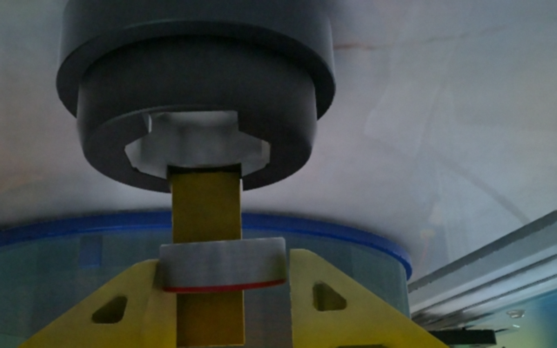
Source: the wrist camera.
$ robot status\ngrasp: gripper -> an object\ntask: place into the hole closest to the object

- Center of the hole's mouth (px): (198, 153)
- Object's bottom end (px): (222, 240)
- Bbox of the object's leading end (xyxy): [159, 237, 284, 244]
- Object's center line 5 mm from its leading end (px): (224, 269)
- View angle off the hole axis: 67 degrees
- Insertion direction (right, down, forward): [-0.04, -0.93, 0.37]
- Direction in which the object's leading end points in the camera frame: [-0.06, -0.99, 0.09]
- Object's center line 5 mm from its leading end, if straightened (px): (222, 268)
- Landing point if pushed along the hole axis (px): (221, 159)
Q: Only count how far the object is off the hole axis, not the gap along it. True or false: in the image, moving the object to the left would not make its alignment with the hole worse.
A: True
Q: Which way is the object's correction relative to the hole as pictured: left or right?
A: Left
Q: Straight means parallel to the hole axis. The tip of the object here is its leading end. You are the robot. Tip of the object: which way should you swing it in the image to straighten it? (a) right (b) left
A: a
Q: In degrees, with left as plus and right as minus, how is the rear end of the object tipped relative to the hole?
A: -3°
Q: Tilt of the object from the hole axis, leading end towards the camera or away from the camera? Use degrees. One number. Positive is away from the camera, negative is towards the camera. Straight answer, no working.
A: -16
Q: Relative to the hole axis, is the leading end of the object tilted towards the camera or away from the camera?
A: Towards
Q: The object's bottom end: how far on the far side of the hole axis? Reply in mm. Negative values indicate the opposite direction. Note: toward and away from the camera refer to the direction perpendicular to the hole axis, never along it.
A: 2.6
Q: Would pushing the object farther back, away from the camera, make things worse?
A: Yes
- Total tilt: 16 degrees
